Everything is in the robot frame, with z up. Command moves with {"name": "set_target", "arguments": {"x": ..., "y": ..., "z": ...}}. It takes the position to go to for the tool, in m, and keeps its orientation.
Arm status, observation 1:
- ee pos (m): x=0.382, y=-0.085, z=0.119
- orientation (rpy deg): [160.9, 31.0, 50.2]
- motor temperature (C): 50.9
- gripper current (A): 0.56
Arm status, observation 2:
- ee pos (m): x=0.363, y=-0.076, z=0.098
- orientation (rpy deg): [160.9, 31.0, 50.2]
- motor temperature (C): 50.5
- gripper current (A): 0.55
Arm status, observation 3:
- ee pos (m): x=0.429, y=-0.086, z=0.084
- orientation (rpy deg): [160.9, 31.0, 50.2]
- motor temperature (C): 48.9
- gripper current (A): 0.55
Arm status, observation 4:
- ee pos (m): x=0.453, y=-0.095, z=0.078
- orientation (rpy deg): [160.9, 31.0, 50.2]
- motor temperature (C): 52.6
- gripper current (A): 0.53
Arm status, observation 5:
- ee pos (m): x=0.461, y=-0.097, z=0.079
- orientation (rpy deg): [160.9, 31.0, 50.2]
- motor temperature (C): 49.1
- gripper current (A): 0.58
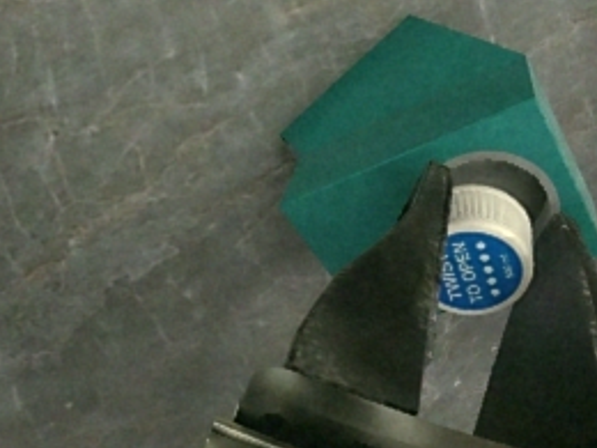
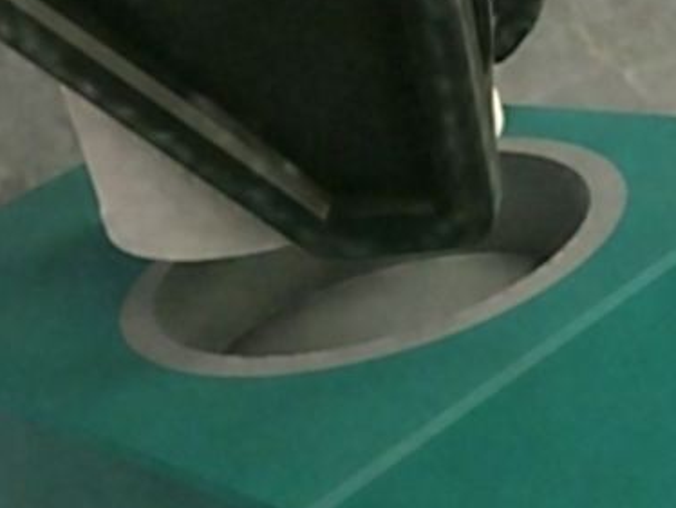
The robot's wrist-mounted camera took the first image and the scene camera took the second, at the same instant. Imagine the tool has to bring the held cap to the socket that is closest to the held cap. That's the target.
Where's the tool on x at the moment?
0.461 m
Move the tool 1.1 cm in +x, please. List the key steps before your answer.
Now at x=0.461, y=-0.097, z=0.079
Move by x=0.011, y=0.000, z=0.000
x: 0.461 + 0.011 = 0.472
y: -0.097 + 0.000 = -0.097
z: 0.079 + 0.000 = 0.079
Answer: {"name": "set_target", "arguments": {"x": 0.472, "y": -0.097, "z": 0.079}}
